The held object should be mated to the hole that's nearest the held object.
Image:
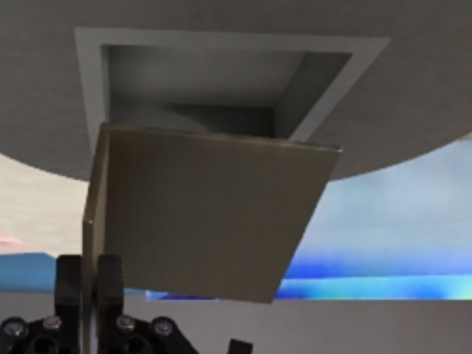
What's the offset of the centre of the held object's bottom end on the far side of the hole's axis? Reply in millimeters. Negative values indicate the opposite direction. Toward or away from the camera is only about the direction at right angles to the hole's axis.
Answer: -1.0
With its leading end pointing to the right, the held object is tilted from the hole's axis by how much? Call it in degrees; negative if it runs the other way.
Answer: -1
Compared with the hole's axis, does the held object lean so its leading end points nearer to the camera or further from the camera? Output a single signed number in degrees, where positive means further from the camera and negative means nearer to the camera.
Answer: 28
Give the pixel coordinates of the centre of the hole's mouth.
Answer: [204, 111]
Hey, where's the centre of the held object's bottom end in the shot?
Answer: [198, 223]
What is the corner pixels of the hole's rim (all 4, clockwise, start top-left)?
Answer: [99, 43], [354, 53], [275, 157], [106, 150]
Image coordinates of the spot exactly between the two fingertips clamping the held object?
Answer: [88, 272]
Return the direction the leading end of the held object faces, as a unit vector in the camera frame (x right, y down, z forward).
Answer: [0.10, -0.72, 0.69]
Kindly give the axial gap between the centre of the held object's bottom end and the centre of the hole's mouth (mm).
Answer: 42.4
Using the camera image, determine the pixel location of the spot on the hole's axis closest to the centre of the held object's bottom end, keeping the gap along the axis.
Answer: [204, 223]
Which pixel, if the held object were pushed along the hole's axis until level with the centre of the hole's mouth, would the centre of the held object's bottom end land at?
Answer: [199, 110]
